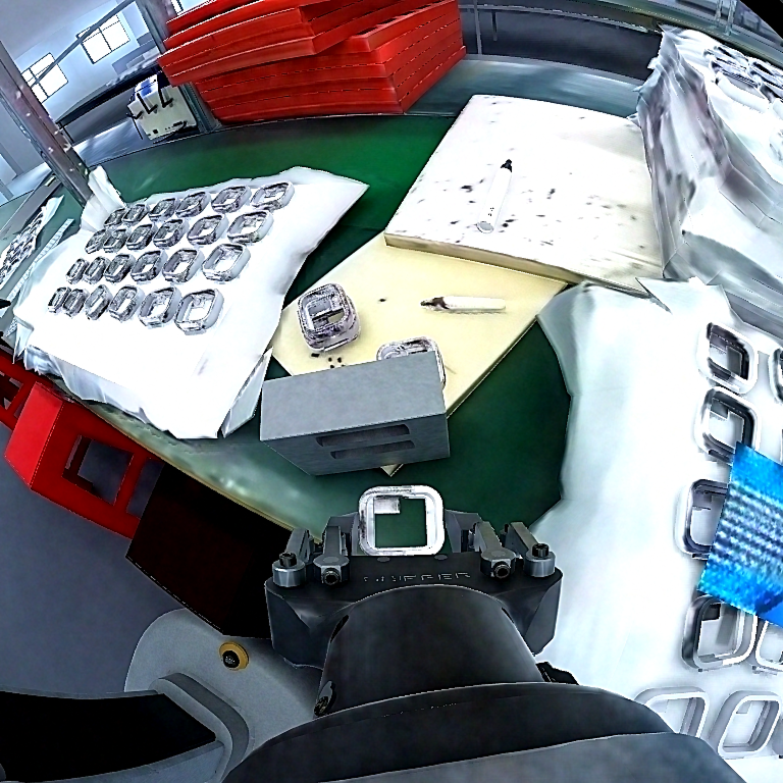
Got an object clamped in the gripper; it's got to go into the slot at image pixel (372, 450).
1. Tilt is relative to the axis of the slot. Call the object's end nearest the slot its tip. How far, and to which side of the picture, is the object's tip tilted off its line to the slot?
4° to the right
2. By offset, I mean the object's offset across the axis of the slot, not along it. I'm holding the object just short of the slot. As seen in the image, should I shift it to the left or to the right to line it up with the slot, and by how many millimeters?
To the left, 15.1 mm
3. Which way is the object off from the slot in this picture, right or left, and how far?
Right, 15.1 mm
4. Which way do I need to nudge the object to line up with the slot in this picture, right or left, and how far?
Left, 15.1 mm
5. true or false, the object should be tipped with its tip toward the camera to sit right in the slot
false
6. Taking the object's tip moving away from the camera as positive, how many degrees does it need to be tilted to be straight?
2°
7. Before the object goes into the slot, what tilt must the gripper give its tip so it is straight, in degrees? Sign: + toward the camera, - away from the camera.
-2°
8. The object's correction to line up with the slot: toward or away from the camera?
Away
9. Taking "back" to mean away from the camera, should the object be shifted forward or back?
back
